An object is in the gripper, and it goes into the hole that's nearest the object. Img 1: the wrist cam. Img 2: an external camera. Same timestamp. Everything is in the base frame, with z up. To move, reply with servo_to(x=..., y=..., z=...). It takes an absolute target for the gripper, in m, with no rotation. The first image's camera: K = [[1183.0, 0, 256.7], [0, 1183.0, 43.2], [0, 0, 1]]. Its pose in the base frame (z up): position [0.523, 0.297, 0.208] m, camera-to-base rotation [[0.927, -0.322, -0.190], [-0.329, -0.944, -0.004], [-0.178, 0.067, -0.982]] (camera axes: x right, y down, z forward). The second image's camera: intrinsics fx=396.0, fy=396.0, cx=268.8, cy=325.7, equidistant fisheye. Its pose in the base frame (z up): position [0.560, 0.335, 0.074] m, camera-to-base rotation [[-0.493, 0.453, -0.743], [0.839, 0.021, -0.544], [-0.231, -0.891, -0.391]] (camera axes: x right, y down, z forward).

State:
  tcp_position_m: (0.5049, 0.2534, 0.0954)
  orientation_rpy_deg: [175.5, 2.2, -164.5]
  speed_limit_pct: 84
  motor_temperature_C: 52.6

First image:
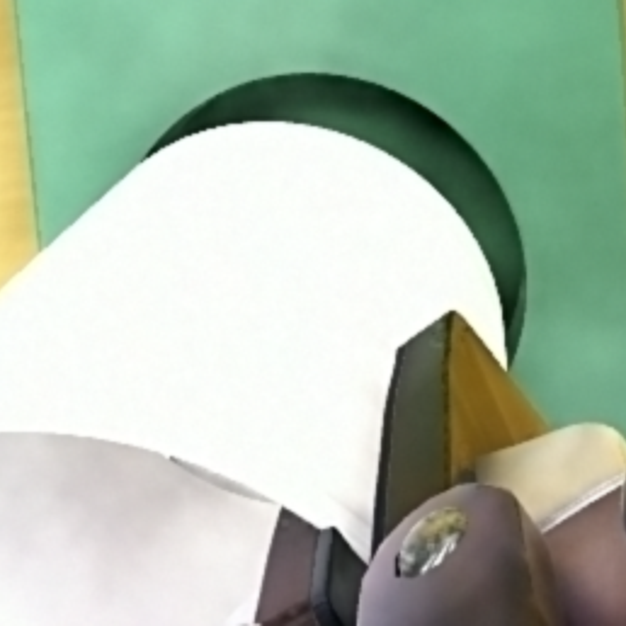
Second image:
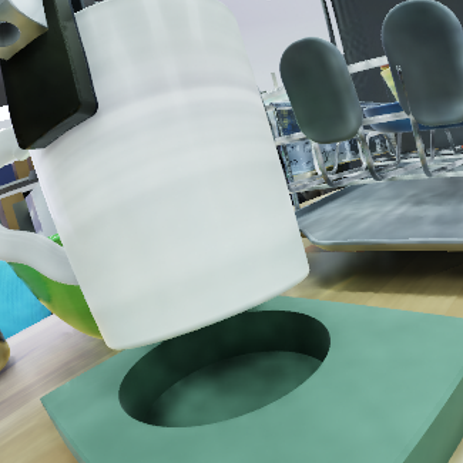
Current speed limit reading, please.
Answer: 84%

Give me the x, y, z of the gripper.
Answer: (0.5049, 0.2534, 0.0954)
